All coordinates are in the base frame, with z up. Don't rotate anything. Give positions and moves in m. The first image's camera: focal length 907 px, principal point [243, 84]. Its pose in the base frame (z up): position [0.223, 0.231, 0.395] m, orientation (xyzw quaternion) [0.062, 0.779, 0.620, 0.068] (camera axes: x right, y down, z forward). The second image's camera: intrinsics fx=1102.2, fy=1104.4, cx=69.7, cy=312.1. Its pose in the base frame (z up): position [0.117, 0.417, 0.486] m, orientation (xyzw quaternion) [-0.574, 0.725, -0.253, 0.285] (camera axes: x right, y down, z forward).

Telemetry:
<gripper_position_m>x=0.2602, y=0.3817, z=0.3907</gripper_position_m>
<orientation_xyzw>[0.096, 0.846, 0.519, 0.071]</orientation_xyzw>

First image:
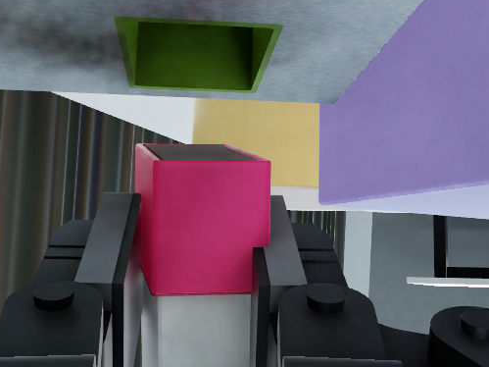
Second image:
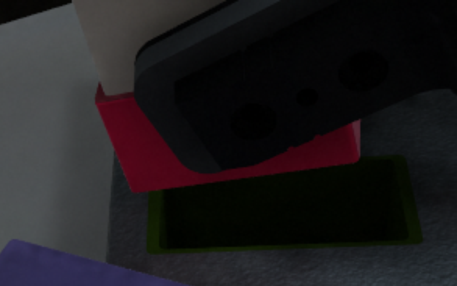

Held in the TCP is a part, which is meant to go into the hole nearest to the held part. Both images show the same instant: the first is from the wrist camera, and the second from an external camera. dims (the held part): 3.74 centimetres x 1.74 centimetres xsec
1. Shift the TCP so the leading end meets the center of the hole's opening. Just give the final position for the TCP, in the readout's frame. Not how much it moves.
x=0.2595, y=0.3760, z=0.3768

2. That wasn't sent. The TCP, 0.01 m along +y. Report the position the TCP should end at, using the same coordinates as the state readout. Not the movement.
x=0.2602, y=0.3917, z=0.3907
